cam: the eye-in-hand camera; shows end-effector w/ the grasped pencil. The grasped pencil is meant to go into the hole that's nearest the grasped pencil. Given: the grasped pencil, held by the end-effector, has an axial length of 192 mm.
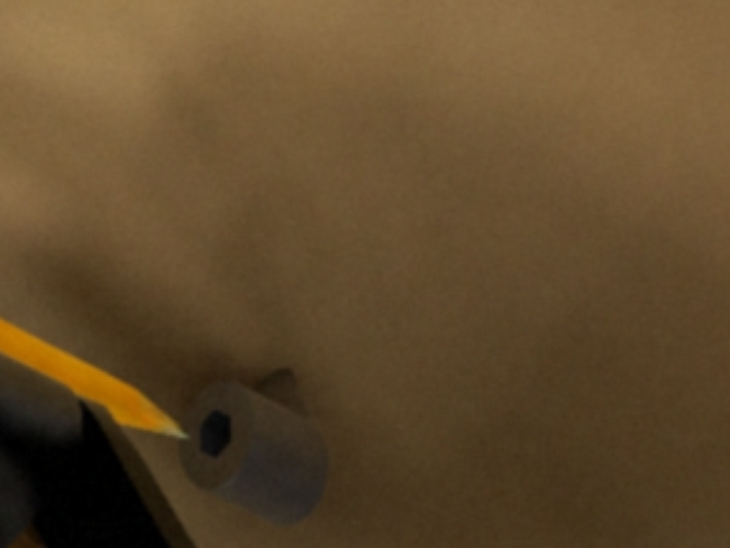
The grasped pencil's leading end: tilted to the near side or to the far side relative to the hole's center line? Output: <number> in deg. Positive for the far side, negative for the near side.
7

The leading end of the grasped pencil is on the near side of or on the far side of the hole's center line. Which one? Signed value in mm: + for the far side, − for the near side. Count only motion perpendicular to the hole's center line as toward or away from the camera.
-3

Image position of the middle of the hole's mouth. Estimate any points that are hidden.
(215, 433)

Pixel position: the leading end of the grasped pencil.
(189, 437)

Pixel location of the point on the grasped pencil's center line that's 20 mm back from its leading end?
(118, 401)

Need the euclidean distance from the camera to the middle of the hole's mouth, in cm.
22.6 cm

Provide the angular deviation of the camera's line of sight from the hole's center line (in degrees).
51

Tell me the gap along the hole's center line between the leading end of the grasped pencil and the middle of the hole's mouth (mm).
8

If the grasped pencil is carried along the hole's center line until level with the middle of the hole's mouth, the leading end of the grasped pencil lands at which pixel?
(219, 452)

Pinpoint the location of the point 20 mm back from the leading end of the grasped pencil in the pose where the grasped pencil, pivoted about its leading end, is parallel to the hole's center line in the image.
(111, 398)
